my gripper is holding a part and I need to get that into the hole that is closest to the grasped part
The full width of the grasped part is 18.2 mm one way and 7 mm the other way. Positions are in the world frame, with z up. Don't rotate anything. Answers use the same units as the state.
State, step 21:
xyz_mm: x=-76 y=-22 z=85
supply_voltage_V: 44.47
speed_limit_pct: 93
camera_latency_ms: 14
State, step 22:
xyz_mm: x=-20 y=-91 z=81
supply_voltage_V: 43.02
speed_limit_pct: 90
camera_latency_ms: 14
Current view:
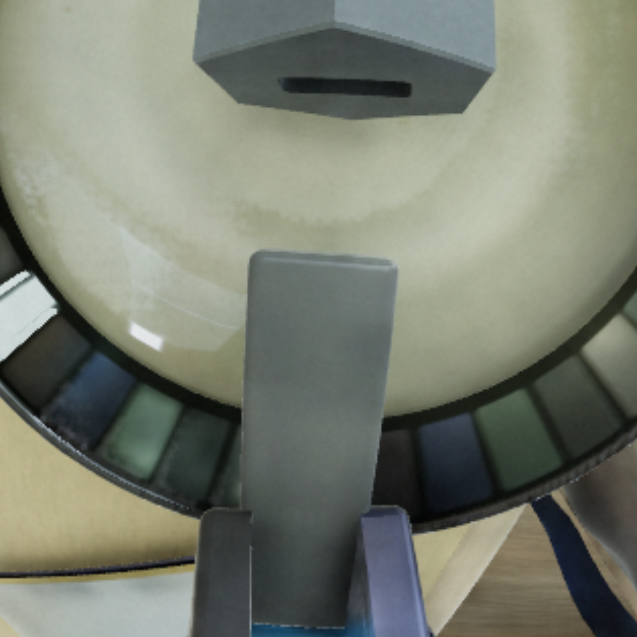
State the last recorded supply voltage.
43.02 V
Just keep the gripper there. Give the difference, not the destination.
x=0 y=0 z=0
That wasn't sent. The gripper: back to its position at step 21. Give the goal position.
x=-76 y=-22 z=85
